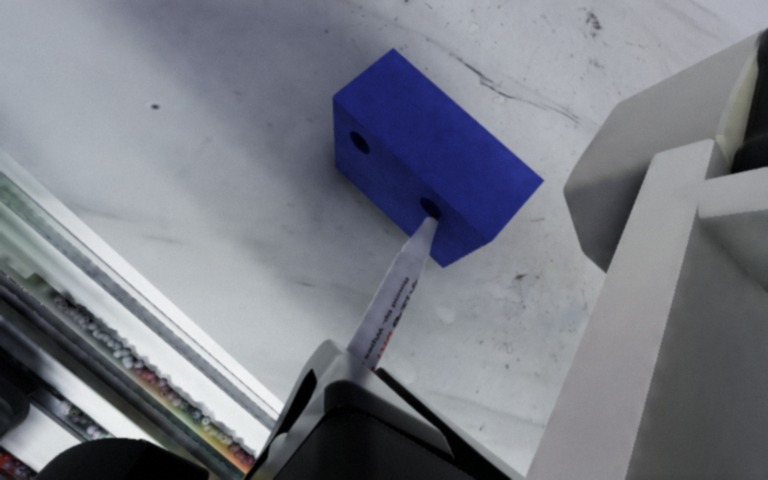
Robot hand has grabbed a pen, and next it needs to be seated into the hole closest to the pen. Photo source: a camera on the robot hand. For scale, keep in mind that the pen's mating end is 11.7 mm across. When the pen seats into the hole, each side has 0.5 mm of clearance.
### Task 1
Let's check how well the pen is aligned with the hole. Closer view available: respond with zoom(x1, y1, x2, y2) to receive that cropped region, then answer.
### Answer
zoom(360, 180, 470, 290)
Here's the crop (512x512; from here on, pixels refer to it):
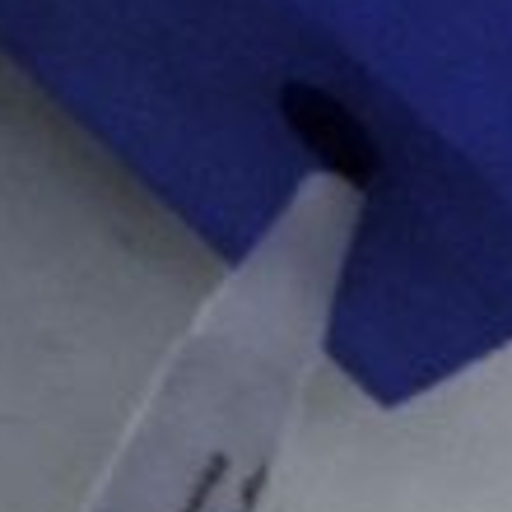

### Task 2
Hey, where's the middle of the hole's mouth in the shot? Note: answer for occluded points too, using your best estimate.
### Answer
[328, 130]

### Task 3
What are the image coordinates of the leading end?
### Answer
[355, 150]

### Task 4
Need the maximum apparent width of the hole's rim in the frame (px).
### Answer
130 px

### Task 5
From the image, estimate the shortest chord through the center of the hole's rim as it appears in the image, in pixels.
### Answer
55 px

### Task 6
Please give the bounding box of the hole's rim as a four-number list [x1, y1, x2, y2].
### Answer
[278, 80, 379, 178]

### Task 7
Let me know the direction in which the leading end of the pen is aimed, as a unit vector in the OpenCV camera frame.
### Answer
[0.46, -0.79, 0.41]

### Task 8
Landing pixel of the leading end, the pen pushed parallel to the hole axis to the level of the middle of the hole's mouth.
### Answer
[356, 150]

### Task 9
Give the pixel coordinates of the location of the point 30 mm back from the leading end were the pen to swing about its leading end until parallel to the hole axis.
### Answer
[149, 365]

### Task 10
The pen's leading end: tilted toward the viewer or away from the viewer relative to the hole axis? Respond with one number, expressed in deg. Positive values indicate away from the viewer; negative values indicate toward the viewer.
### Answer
+9.0

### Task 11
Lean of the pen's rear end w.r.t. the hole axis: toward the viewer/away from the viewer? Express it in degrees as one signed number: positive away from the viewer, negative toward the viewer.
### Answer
-9.0

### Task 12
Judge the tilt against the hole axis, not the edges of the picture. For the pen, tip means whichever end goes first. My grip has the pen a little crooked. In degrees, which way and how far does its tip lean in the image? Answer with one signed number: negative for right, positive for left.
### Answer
13.8°
